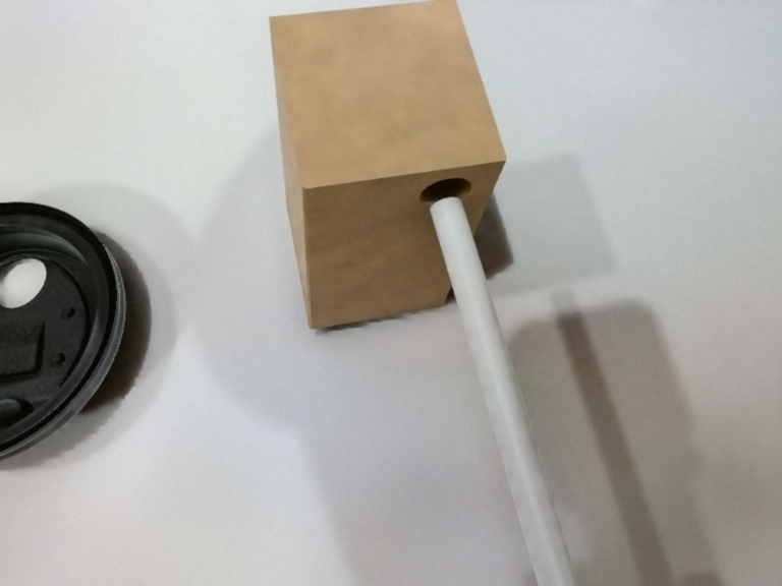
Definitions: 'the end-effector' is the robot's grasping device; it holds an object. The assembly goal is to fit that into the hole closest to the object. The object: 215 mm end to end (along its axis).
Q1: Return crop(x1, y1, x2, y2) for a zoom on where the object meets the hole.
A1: crop(310, 150, 470, 310)
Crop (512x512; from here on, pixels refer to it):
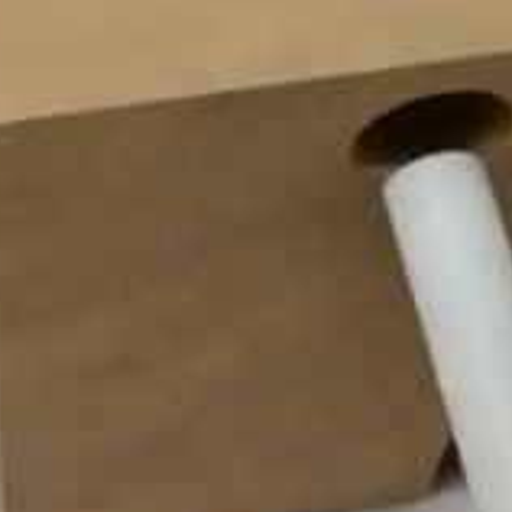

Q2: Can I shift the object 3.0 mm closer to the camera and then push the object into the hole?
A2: Yes. It's already straight, so go ahead.
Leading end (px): x=433, y=178
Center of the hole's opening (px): x=433, y=135
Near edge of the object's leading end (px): x=427, y=156
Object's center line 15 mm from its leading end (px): x=486, y=362
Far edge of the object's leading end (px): x=439, y=199
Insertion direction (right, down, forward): [-0.21, -0.91, 0.35]
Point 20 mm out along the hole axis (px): x=503, y=384
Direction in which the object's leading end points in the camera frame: [-0.22, -0.91, 0.34]
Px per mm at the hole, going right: 13.9
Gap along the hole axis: 1.8 mm
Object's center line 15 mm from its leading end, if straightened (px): x=484, y=361
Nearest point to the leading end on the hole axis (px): x=439, y=157
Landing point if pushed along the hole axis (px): x=427, y=157
